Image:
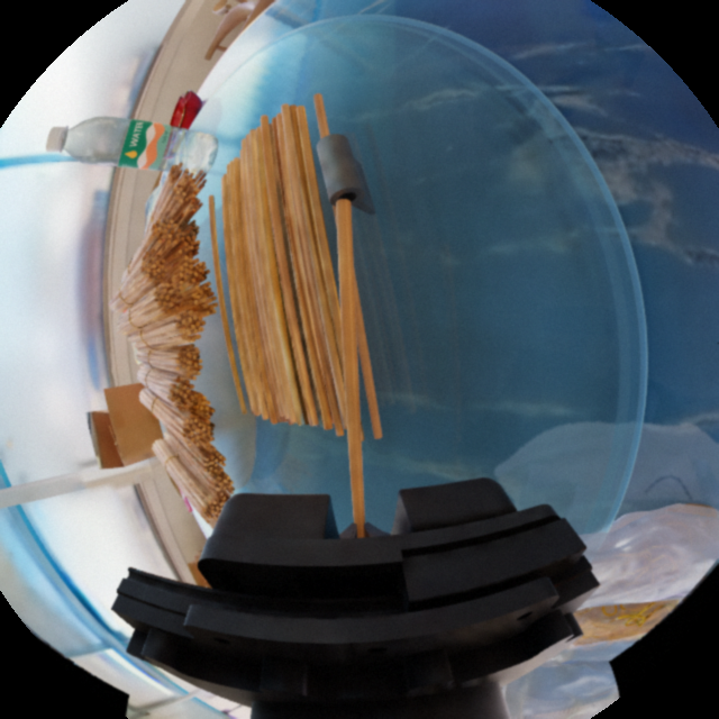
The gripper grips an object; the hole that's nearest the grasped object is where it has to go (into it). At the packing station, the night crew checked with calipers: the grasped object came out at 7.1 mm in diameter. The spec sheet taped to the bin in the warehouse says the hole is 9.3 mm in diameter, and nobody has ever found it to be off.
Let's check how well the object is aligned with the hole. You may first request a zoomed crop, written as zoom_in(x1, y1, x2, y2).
zoom_in(290, 170, 410, 290)
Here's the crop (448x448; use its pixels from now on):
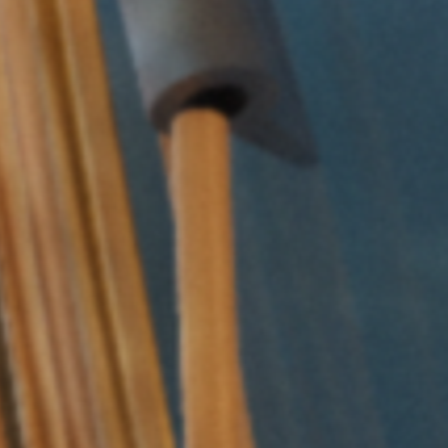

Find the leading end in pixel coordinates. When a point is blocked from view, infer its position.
(199, 120)

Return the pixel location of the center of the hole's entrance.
(215, 105)

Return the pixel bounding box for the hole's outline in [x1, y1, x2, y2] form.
[180, 85, 249, 124]

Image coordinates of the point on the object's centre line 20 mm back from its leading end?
(205, 258)

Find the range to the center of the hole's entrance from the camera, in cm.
15.4 cm

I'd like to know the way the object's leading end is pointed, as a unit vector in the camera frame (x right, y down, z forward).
[-0.05, -1.00, -0.08]

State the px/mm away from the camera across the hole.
3.8

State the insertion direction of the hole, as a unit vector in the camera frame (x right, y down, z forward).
[-0.23, -0.97, 0.03]

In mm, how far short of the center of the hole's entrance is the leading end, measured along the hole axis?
3.4 mm

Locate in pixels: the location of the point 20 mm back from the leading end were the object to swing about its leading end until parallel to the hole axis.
(233, 248)

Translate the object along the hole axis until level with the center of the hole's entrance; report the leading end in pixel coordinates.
(194, 99)

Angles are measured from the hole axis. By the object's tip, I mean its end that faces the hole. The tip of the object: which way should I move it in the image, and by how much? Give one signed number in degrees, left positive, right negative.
11°

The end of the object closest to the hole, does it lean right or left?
It leans right.

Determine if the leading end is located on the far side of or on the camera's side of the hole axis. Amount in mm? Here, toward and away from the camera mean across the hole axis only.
2.7 mm to the camera's side

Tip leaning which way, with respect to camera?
Toward the camera.
